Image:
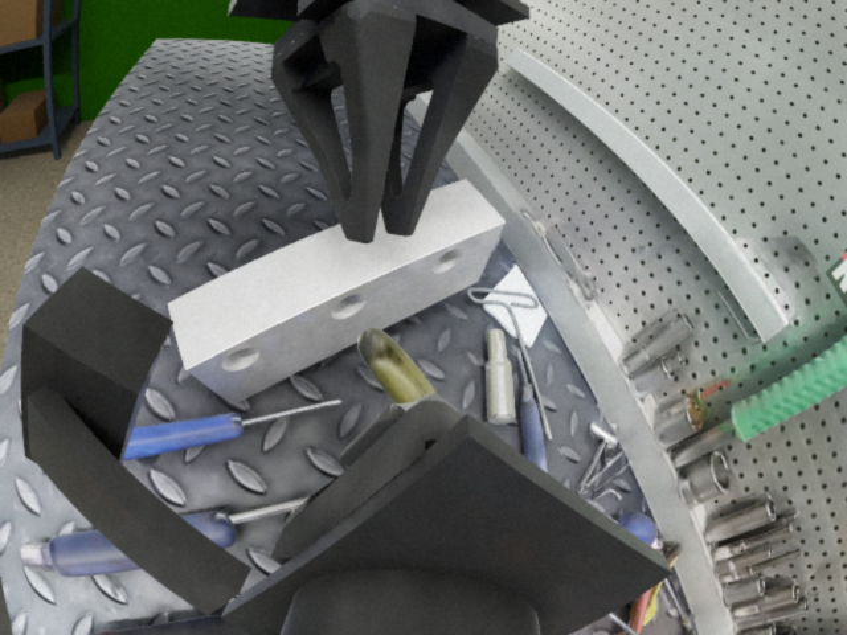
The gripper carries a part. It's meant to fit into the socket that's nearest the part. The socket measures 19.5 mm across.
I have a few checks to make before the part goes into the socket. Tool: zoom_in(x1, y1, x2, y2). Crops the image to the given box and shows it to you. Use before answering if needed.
zoom_in(300, 230, 470, 400)
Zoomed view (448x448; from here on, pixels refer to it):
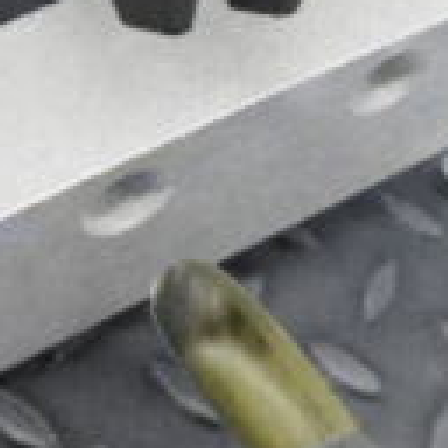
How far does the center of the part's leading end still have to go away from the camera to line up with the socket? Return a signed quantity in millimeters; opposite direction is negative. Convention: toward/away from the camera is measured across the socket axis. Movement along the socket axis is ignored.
-5
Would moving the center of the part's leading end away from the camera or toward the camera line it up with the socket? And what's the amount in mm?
toward, 5 mm
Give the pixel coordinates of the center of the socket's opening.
(129,202)
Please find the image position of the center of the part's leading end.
(172,275)
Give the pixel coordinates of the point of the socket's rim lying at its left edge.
(84,229)
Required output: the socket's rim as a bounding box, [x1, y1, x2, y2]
[81, 167, 175, 235]
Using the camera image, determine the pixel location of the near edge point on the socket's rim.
(117,180)
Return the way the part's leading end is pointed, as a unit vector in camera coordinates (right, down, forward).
[-0.63, -0.69, 0.36]
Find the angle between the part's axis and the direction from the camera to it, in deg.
65.3 degrees
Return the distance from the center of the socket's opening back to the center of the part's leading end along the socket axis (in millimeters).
15 mm
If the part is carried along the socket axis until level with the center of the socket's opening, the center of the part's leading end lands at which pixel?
(135,212)
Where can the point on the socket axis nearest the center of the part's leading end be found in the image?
(167,267)
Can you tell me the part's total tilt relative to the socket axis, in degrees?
7.7 degrees
